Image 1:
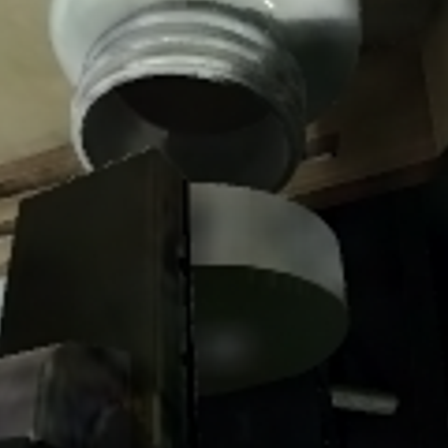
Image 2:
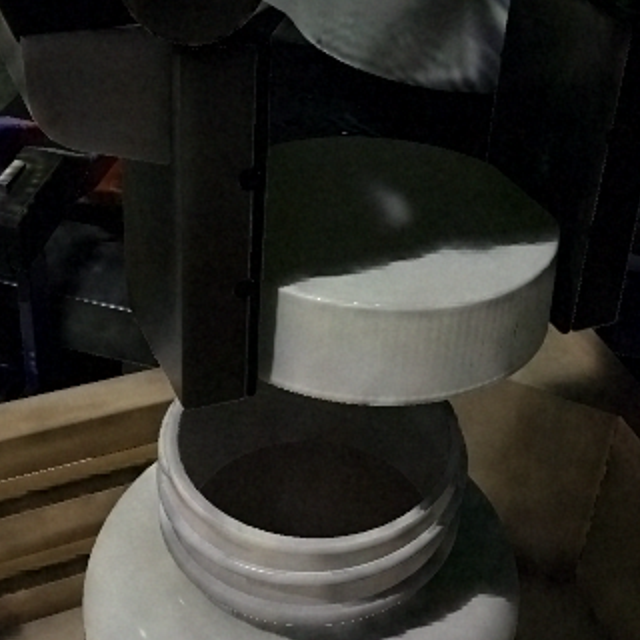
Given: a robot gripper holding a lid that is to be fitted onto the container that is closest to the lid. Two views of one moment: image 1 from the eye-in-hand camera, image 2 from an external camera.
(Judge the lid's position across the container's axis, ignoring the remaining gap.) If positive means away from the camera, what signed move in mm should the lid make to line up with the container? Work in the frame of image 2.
-3.5 mm
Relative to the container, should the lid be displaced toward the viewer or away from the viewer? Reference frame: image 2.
Toward the viewer
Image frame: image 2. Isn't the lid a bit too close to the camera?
No
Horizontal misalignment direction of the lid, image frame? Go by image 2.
right
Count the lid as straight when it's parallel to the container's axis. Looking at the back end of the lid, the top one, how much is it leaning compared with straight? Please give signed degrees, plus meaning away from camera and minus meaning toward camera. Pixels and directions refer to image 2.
+7°
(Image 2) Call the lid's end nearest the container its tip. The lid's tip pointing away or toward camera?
toward
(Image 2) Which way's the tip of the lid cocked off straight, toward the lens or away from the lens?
Toward
